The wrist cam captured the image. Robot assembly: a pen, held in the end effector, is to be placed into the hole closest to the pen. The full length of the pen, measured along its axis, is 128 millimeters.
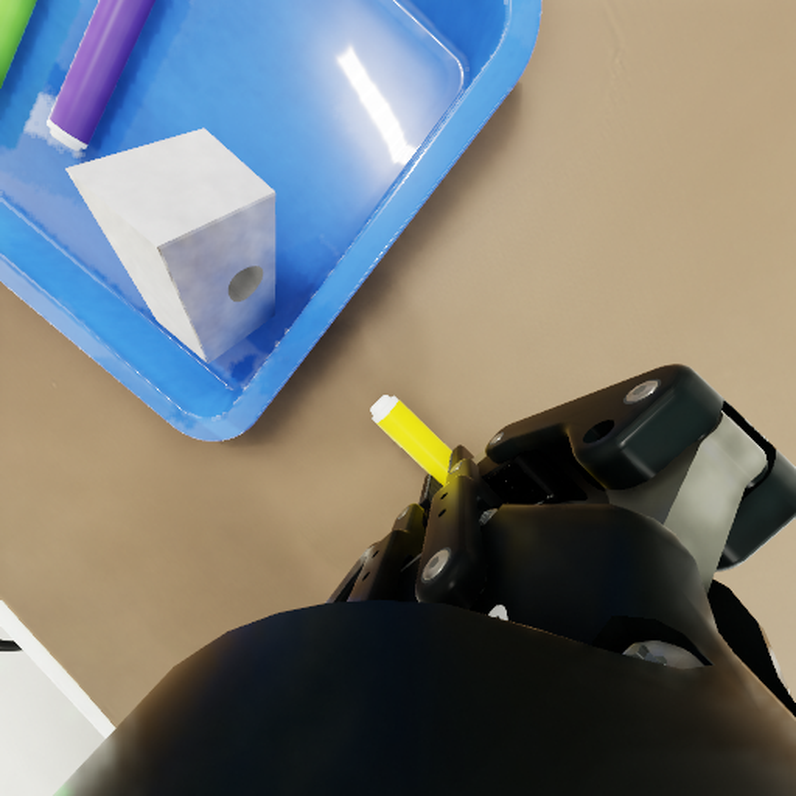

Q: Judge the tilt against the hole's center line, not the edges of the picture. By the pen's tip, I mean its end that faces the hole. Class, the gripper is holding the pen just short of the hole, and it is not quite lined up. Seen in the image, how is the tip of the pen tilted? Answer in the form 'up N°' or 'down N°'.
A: up 3°
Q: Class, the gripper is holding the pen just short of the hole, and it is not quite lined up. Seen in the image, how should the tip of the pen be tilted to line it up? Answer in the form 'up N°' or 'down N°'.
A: down 3°
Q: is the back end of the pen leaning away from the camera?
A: yes
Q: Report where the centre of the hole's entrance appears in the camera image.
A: (245, 284)
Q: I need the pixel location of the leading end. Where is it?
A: (376, 402)
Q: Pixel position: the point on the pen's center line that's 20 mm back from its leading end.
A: (407, 431)
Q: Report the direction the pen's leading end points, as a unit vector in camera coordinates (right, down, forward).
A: [-0.72, -0.69, -0.11]
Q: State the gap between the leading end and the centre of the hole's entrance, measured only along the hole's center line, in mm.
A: 79 mm
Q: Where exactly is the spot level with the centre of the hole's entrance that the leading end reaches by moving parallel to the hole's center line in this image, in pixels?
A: (245, 287)
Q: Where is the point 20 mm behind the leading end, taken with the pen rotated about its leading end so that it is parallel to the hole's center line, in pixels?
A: (409, 430)
